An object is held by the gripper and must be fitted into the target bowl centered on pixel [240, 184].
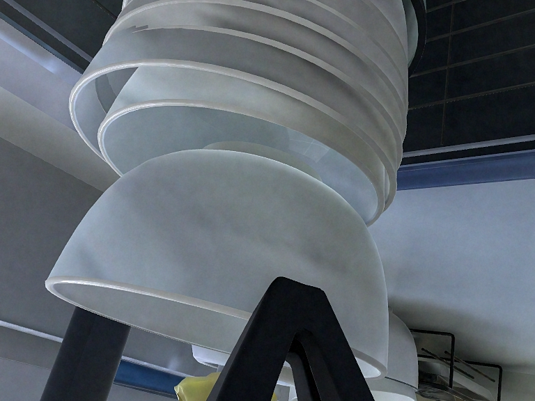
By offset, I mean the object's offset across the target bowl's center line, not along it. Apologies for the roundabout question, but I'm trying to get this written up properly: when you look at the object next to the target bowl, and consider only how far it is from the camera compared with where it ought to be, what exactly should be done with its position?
Move it farther from the camera
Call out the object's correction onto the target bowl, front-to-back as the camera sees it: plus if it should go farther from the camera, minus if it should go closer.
+18 mm
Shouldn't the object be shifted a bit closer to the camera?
No
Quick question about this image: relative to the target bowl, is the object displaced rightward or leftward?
It's displaced rightward.
